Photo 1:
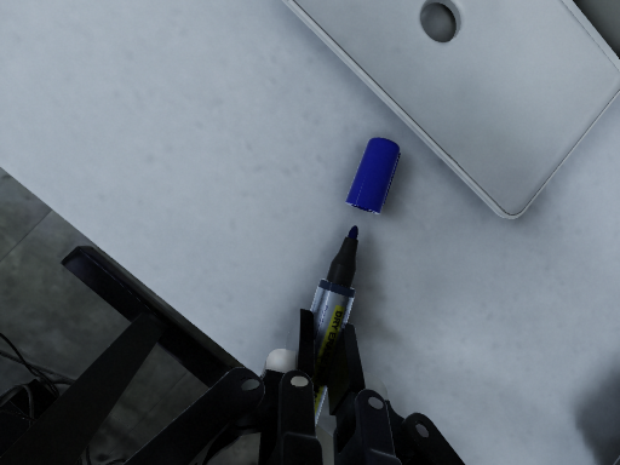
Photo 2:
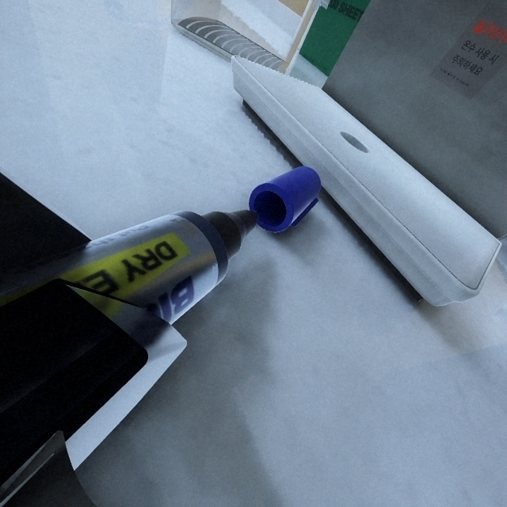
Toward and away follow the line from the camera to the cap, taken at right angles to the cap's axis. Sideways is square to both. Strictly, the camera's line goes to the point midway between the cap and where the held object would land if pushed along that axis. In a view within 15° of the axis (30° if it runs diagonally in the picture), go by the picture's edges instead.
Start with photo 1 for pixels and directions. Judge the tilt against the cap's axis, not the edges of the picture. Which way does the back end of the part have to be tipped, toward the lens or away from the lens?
Away from the lens

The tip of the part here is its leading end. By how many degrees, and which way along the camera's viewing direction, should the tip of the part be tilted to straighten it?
7° toward the camera

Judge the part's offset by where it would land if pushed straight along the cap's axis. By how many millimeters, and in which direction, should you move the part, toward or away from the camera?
2 mm away from the camera

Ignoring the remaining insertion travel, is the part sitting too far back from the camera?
No.

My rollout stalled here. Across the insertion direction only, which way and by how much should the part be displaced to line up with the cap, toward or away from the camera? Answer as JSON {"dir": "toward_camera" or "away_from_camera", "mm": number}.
{"dir": "away_from_camera", "mm": 2}

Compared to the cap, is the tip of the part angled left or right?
Left.

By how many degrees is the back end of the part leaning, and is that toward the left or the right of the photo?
2°, toward the right.

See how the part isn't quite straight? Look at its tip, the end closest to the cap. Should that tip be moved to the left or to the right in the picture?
Right
